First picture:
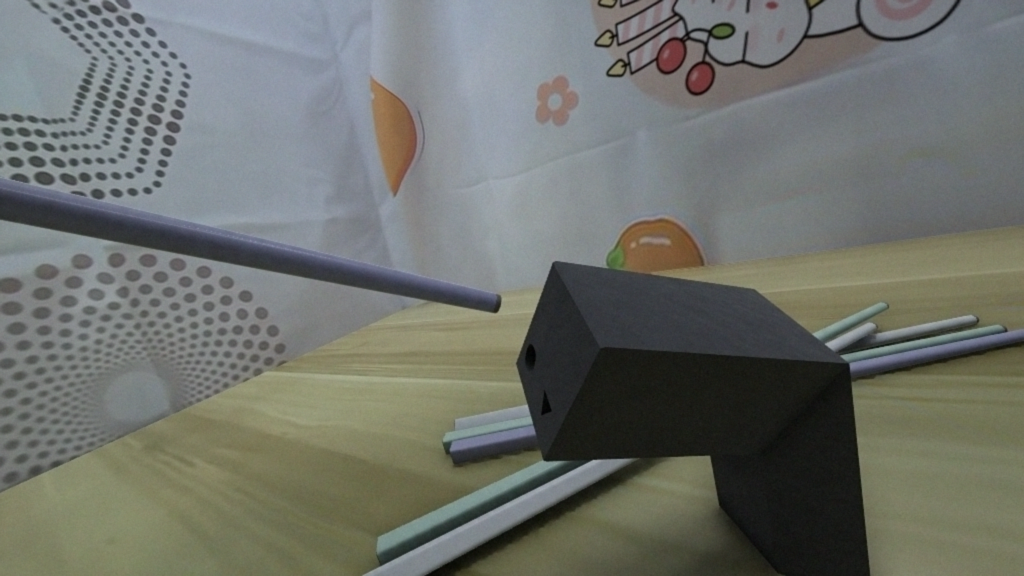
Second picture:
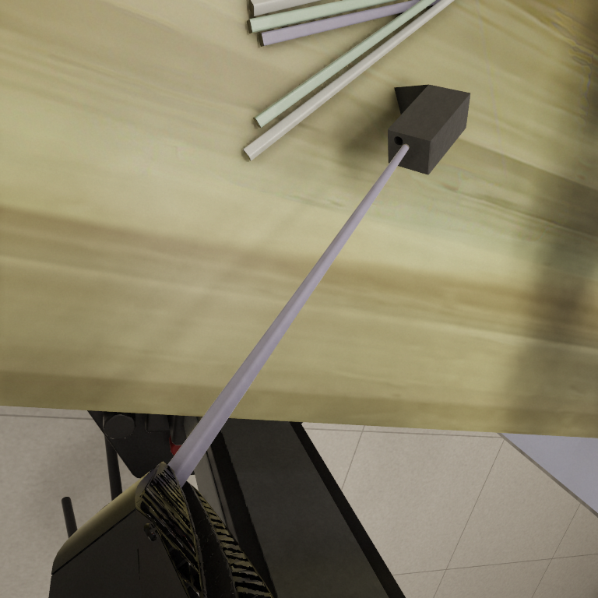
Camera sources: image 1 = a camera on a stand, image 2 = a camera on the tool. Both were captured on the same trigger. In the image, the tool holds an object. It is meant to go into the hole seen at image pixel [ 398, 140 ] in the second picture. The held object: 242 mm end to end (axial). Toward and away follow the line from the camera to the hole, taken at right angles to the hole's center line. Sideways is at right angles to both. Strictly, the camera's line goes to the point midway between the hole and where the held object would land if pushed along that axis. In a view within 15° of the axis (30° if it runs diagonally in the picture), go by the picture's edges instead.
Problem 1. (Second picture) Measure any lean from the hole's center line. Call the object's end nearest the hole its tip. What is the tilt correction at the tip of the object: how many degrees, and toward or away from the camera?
5° toward the camera
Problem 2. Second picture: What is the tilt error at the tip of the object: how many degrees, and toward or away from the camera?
5° away from the camera
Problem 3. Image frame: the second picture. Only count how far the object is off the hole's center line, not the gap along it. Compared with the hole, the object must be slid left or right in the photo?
Left
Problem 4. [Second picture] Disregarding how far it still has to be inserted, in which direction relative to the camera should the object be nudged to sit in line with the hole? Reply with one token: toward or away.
away
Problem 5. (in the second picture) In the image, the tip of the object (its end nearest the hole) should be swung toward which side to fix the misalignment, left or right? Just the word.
right
